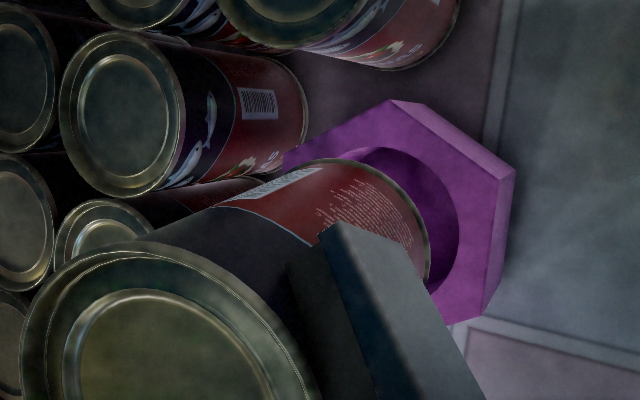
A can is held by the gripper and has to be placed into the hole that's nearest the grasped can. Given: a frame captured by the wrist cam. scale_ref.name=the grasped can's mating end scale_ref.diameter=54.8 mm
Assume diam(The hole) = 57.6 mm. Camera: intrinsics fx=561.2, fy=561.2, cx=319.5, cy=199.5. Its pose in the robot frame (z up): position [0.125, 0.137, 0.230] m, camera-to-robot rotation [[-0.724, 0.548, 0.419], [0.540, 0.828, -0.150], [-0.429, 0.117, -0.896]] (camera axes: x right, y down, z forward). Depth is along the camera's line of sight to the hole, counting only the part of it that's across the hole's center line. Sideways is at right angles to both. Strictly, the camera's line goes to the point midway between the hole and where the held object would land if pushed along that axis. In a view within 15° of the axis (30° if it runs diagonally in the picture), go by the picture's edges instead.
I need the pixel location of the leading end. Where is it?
(337, 249)
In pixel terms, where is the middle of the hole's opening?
(375, 229)
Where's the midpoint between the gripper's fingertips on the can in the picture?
(209, 317)
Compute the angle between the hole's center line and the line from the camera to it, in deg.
22.2
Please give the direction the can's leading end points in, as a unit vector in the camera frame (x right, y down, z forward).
[0.35, -0.21, 0.91]
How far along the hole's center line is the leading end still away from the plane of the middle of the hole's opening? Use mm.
32.9 mm
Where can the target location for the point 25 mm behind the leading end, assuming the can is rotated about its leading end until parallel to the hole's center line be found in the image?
(298, 269)
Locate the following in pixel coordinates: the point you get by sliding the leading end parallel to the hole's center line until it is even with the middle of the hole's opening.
(375, 231)
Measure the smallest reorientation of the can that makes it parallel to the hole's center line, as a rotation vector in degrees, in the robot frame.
[7, 1, 0]
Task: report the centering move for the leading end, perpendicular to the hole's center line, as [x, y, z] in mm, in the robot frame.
[-0.2, -0.4, 0.0]
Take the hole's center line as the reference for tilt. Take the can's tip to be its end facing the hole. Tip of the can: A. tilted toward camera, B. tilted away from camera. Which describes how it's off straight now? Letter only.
B
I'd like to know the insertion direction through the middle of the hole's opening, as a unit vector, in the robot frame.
[0.00, 0.00, -1.00]
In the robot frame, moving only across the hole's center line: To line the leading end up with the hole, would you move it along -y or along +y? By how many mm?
0.4 mm -y
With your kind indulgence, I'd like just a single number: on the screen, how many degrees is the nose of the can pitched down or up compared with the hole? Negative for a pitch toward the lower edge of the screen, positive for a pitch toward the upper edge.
+7.0°
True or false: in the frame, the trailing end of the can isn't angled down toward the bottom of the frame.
False
